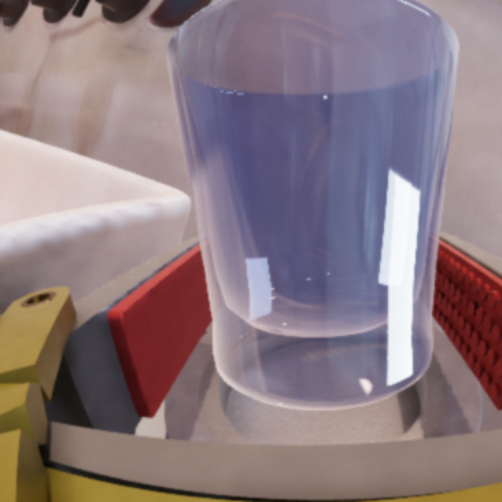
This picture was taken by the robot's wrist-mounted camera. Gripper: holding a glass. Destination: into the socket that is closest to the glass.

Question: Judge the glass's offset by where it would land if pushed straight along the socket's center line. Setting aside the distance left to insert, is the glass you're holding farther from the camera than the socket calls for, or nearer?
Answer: Farther
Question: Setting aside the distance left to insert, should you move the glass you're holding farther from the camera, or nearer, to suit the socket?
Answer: Nearer
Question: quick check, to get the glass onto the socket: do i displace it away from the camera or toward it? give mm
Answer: toward the camera, 1 mm
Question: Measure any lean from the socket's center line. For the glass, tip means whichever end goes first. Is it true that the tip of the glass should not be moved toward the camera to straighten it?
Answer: Yes
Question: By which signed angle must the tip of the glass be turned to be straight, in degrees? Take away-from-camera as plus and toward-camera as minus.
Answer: +13°
